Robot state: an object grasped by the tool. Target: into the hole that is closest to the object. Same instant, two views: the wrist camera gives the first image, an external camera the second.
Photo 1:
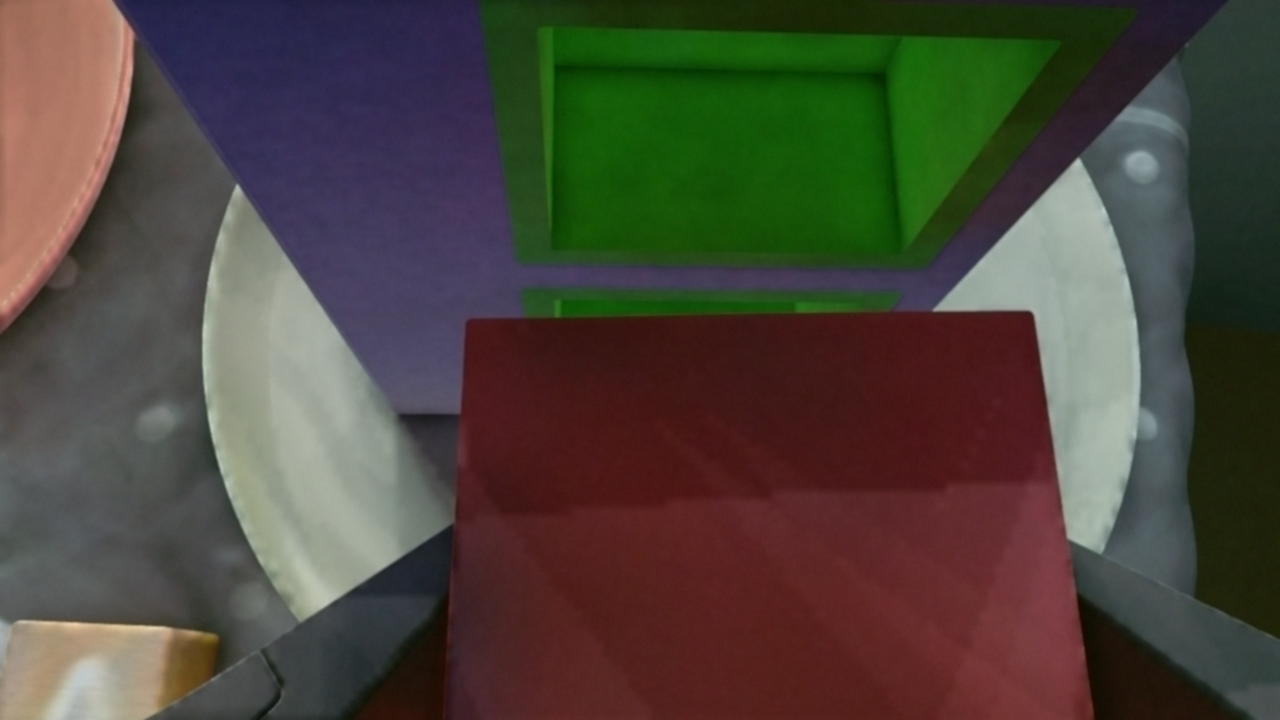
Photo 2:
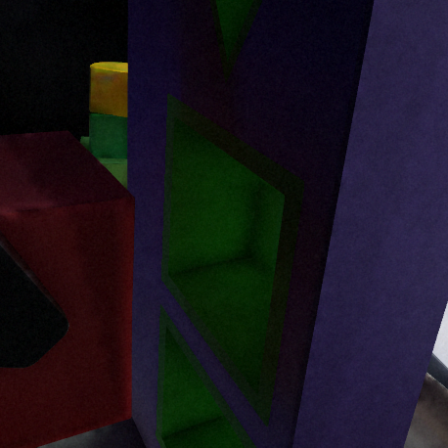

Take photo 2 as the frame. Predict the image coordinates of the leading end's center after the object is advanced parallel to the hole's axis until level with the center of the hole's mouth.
(204,236)

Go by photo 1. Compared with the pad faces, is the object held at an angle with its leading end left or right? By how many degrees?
Left, 0.3°

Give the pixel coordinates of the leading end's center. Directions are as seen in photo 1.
(731,398)

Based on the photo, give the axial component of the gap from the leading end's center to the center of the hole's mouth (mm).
29 mm

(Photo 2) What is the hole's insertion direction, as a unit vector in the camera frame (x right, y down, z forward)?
[0.91, -0.14, 0.39]

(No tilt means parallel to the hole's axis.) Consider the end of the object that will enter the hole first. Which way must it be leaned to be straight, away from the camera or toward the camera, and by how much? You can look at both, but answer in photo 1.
Toward the camera, 2.0°

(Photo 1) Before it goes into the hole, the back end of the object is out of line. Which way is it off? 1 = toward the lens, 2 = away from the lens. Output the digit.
1

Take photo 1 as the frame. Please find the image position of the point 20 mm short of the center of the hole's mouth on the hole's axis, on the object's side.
(766,324)

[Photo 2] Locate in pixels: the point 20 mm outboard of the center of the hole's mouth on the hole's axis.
(138,261)

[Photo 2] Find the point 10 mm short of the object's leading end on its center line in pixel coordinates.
(55,266)

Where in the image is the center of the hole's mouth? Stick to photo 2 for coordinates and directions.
(212,244)

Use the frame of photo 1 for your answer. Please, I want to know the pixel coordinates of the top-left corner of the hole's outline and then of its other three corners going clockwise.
(536,26), (1064,40), (902,254), (550,250)

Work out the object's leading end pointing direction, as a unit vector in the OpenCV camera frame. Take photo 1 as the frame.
[0.00, -0.94, 0.33]

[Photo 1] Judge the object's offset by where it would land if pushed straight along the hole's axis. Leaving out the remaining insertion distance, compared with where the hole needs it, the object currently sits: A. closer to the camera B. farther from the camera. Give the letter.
A

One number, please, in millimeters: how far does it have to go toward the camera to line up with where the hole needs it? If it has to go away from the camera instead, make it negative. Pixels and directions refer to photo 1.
-1 mm

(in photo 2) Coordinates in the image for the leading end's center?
(97,258)

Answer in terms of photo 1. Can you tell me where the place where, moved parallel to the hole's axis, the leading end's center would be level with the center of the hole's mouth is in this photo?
(721,164)

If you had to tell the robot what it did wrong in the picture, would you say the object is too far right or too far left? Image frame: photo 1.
I'd say it's too far left.

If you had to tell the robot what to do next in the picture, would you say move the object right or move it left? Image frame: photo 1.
I'd say move it right.

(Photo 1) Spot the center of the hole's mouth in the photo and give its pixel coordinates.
(758,165)

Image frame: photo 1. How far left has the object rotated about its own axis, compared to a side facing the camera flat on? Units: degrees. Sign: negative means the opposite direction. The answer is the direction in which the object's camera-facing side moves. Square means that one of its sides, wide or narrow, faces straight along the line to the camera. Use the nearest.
-4.0

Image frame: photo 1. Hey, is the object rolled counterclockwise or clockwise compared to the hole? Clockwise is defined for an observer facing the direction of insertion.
Counterclockwise

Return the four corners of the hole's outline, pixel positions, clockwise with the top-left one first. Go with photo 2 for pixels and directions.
(174,116), (285,195), (257,395), (168,275)

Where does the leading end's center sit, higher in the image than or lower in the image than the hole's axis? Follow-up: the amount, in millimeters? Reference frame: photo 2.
Higher, 2 mm

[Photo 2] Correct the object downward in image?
Yes
